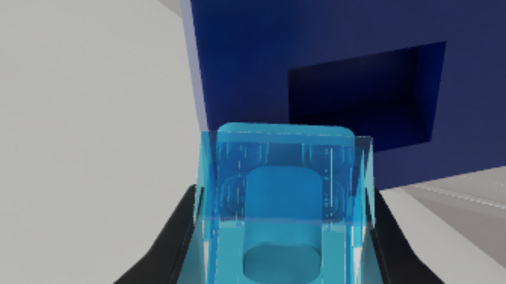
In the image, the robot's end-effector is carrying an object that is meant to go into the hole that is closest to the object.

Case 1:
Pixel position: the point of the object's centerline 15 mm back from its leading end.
(282, 226)

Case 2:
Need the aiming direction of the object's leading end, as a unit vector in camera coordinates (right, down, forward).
[0.01, -0.83, 0.56]

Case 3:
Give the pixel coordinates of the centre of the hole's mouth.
(364, 108)

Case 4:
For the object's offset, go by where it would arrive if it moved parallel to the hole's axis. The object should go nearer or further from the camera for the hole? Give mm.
Further, 10.0 mm.

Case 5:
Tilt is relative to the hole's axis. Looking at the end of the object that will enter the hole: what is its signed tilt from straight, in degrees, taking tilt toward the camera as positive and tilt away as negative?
-3°

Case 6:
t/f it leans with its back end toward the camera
true

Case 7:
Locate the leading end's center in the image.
(284, 164)

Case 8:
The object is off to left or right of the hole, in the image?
Left

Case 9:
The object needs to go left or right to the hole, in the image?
Right

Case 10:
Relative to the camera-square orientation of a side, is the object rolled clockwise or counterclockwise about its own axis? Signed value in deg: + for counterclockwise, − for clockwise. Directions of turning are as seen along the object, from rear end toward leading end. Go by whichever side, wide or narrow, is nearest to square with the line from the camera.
-1

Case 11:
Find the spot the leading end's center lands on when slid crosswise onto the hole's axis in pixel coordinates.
(383, 162)

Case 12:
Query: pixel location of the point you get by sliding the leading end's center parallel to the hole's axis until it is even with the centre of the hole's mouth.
(268, 108)

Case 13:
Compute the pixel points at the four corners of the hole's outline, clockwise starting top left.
(287, 69), (446, 40), (430, 141), (290, 168)

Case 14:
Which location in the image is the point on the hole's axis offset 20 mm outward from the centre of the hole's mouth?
(389, 180)

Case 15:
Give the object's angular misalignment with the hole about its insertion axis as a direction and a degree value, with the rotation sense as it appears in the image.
clockwise 3 deg

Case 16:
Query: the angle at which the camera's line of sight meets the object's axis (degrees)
53

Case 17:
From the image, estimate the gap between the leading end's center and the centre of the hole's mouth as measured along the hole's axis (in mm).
15.2
